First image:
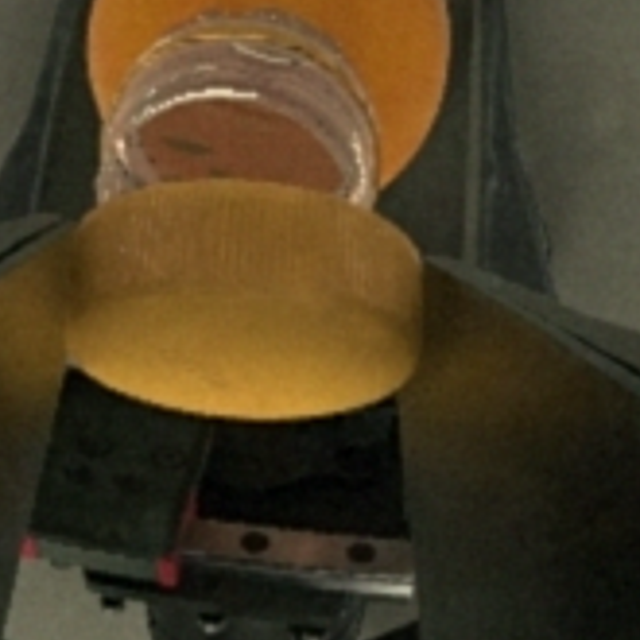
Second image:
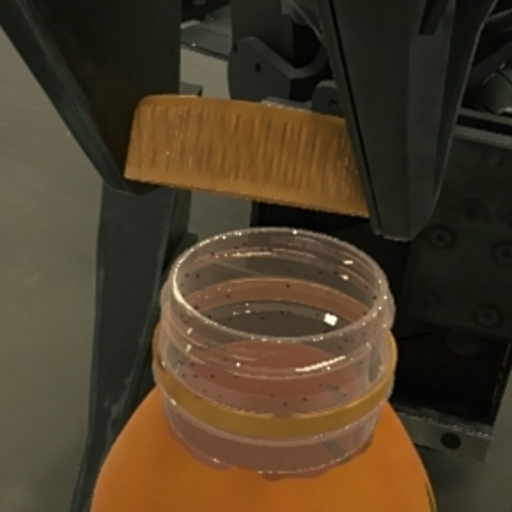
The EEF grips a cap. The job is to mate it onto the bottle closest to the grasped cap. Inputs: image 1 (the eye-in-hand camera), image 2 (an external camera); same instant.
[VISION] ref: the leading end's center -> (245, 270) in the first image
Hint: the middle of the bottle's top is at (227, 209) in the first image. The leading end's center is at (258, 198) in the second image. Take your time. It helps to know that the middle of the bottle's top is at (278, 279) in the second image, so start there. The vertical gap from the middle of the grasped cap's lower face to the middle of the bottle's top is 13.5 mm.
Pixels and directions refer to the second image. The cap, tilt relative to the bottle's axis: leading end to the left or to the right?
left
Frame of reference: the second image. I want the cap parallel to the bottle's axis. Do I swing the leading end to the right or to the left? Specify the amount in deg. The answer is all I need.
6° right
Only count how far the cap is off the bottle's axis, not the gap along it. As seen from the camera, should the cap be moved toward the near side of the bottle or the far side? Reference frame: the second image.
near
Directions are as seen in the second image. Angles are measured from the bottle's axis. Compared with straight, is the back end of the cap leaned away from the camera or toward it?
Away from the camera
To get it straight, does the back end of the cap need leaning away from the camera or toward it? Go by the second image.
Toward the camera
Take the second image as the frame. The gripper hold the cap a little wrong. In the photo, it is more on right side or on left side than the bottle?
Left side
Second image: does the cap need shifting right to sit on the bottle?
yes
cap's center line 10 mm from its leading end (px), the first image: (239, 349)
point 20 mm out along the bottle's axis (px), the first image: (204, 303)
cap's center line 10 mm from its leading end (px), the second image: (269, 132)
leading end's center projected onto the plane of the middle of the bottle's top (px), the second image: (254, 275)
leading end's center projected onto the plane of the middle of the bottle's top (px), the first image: (257, 209)
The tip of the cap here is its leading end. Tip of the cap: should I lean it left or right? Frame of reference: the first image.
Right.
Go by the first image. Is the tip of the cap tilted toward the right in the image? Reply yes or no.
no
